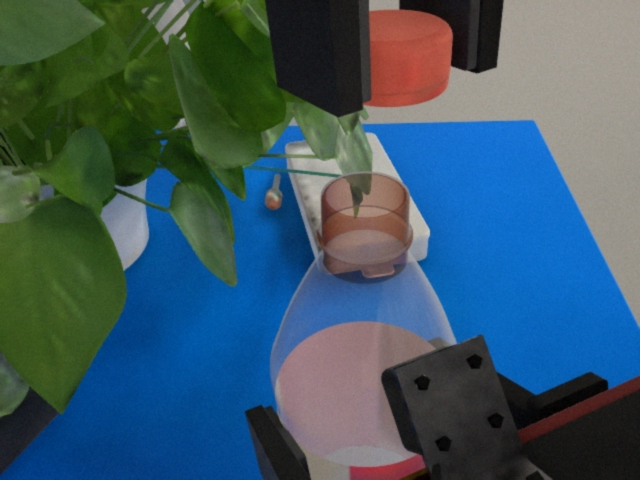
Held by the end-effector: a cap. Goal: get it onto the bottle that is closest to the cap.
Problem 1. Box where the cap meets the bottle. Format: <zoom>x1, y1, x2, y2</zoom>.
<zoom>250, 0, 550, 300</zoom>
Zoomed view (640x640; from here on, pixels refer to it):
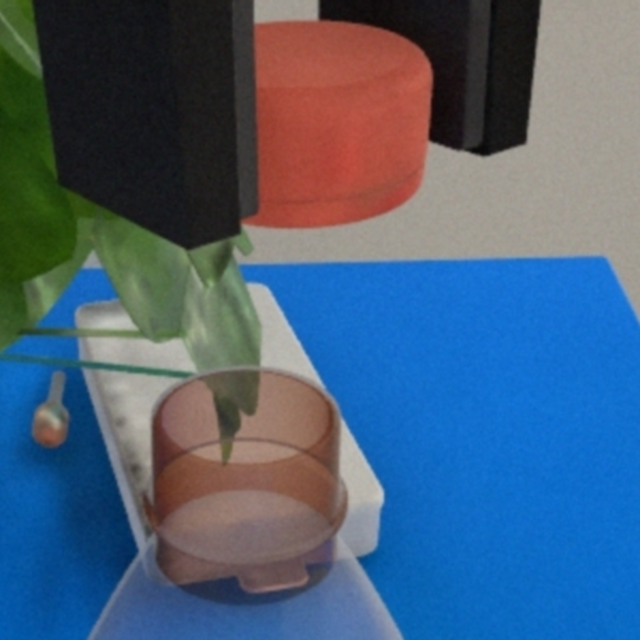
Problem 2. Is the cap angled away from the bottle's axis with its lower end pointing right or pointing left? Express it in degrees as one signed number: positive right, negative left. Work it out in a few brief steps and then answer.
Lower end at (296, 179)
10 mm back along its center line: (298, 96)
If it were straight, that would be at (299, 97)
The difference has a component of 1.4 px left
At about 8.77 px/mm, that's 1.4 / 8.77 = 0.2 mm
Its top leans asin(0.2 / 10) = 1° that way, so its lower end points right
=> +1
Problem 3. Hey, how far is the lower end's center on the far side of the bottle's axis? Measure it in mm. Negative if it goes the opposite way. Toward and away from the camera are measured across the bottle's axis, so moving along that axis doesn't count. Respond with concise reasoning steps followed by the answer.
Lower end at (296, 179), bottle at (245, 414)
Gap along the axis ≈ 33.1 mm
Pushed straight on, it lands at (288, 412)
Its miss has a component of 3.0 px to the far side
Scale that way ≈ 4.15 px/mm
Offset = 3.0 / 4.15 = 0.7 mm
=> +0.7
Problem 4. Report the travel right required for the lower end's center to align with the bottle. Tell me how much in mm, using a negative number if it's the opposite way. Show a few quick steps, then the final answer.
Lower end at (296, 179), bottle at (245, 414)
Gap along the axis ≈ 33.1 mm
Pushed straight on, it lands at (288, 412)
Its miss has a component of 43.4 px right
Scale that way ≈ 7.53 px/mm
Offset = 43.4 / 7.53 = 5.8 mm
=> -5.8
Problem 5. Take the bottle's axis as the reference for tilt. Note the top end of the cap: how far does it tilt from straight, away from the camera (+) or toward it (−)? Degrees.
2°
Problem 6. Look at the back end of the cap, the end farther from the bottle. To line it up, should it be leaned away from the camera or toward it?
Toward it
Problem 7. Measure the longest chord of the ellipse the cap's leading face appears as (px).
250
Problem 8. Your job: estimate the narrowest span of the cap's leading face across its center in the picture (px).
95
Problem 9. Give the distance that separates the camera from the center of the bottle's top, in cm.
18.7 cm
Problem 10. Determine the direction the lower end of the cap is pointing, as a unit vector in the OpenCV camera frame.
[0.05, 0.82, 0.57]
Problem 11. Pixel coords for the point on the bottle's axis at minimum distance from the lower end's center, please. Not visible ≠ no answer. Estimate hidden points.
(247, 181)
